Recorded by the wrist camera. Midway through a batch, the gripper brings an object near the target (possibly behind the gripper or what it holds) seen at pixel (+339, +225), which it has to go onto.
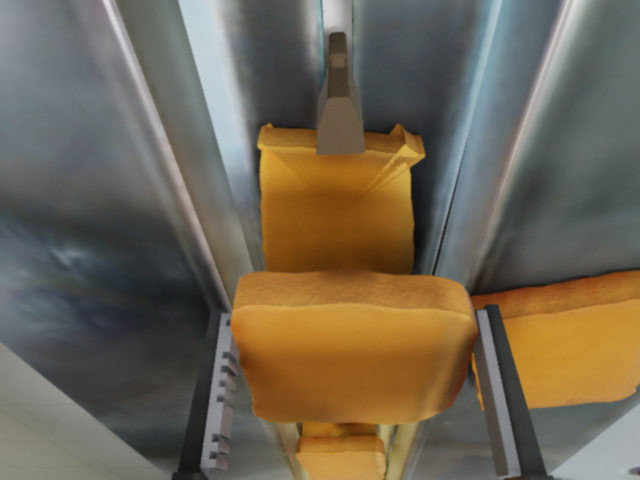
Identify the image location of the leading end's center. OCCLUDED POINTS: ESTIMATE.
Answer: [352, 344]
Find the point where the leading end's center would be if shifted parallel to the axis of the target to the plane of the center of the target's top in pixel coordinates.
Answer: [349, 260]
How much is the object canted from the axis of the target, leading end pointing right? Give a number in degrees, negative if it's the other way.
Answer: 0
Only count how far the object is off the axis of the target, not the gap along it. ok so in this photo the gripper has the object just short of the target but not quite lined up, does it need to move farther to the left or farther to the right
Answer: farther to the left
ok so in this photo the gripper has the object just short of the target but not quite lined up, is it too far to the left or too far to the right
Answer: too far to the right
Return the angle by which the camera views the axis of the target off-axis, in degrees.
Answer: 45
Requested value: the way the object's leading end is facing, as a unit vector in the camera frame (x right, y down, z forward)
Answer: [0.02, -0.74, 0.67]
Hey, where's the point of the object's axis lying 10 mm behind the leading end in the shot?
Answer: [352, 370]
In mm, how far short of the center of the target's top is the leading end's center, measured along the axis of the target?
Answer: 41.3 mm
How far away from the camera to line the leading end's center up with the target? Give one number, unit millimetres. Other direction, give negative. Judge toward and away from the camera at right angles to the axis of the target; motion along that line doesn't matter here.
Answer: -22.0
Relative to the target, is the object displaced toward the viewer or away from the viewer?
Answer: Away from the viewer
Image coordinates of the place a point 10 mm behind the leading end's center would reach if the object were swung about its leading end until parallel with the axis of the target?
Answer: [352, 369]
